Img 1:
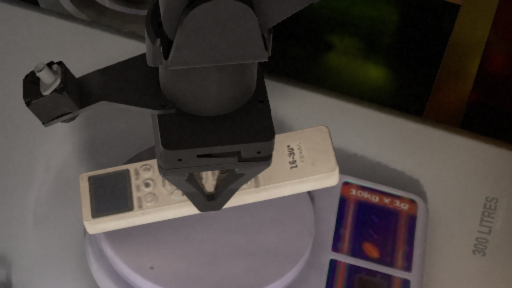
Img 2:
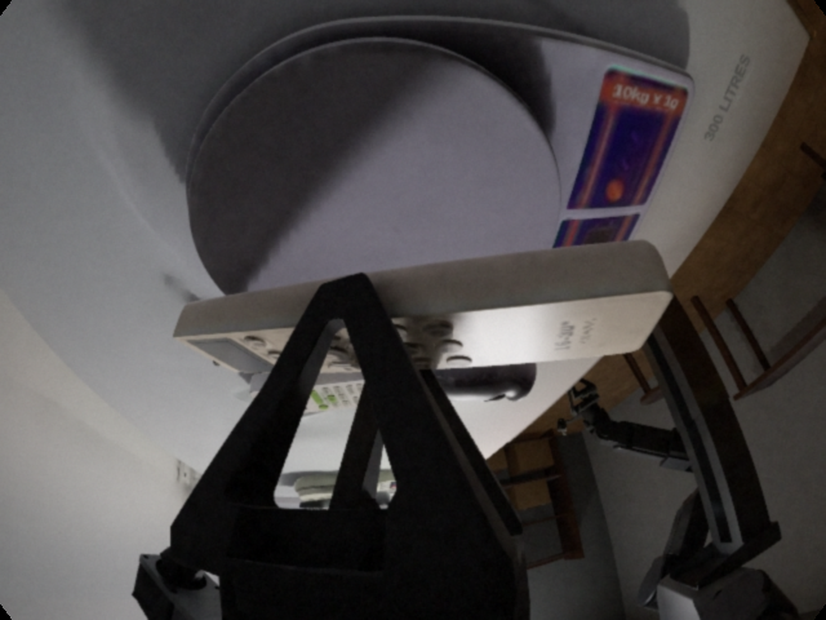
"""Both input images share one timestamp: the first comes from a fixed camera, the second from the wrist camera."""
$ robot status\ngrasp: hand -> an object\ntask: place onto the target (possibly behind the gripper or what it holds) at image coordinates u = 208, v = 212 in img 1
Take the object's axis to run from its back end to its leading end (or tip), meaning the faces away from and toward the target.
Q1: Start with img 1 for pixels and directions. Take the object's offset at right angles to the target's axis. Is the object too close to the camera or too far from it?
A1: Too close
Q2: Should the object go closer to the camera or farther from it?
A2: Farther
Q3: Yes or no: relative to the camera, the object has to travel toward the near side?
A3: No
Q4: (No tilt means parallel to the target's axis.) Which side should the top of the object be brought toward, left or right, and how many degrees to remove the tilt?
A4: Right, 11°
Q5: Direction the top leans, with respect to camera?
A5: Toward the camera.
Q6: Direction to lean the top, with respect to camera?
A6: Away from the camera.
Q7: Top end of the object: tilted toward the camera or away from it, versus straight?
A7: Toward
